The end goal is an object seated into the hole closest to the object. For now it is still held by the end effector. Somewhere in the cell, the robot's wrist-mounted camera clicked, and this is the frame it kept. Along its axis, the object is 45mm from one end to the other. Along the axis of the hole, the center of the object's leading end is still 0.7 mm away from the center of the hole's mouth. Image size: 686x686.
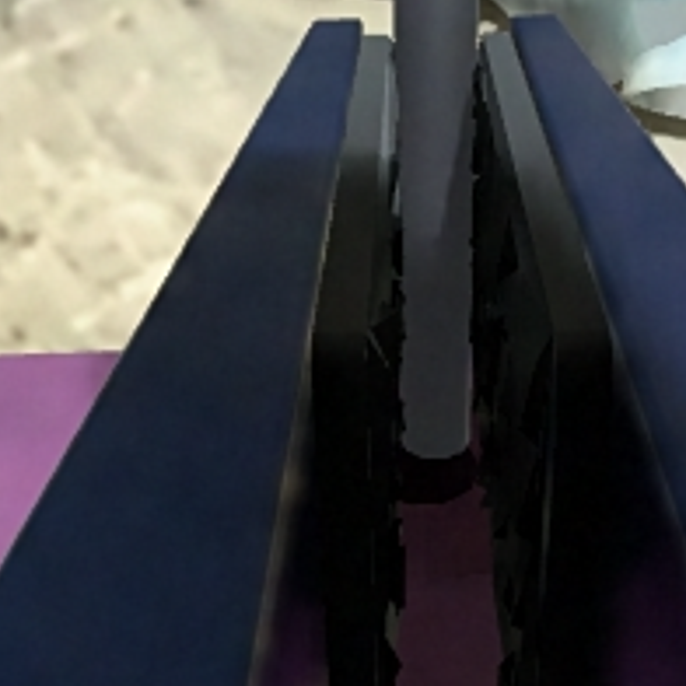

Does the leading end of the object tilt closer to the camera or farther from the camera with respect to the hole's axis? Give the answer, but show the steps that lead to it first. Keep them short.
If it were straight, the object would be seen about 53° from end-on
It's seen about 57° from end-on
Its back end leans 57 - 53 = 4° farther from the camera, so its leading end points closer to the camera
So: Closer

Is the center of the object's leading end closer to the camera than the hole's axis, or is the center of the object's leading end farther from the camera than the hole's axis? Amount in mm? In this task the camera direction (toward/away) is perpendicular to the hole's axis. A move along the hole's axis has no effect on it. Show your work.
Leading end at (434, 439), hole at (425, 469)
Gap along the axis ≈ 0.7 mm
Pushed straight in, it lands at (435, 445)
Its miss has a component of 23.1 px farther from the camera
Scale that way ≈ 7.23 px/mm
Offset = 23.1 / 7.23 = 3.2 mm
So: 3.2 mm farther

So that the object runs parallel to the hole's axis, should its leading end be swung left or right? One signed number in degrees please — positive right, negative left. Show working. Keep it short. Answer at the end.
Leading end at (434, 439)
30 mm back along its center line: (435, 94)
If it were straight, that would be at (425, 104)
The difference has a component of 10.3 px right
At about 13.94 px/mm, that's 10.3 / 13.94 = 0.7 mm
Its back end leans asin(0.7 / 30) = 1° that way, so its leading end points left
So: 1

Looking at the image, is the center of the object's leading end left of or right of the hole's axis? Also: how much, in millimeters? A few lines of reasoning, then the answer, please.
Leading end at (434, 439), hole at (425, 469)
Gap along the axis ≈ 0.7 mm
Pushed straight in, it lands at (435, 445)
Its miss has a component of 10.3 px right
Scale that way ≈ 11.67 px/mm
Offset = 10.3 / 11.67 = 0.9 mm
So: 0.9 mm right
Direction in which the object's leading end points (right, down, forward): [0.02, 0.85, 0.53]
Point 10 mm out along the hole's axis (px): (422, 371)
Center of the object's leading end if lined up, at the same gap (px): (425, 462)
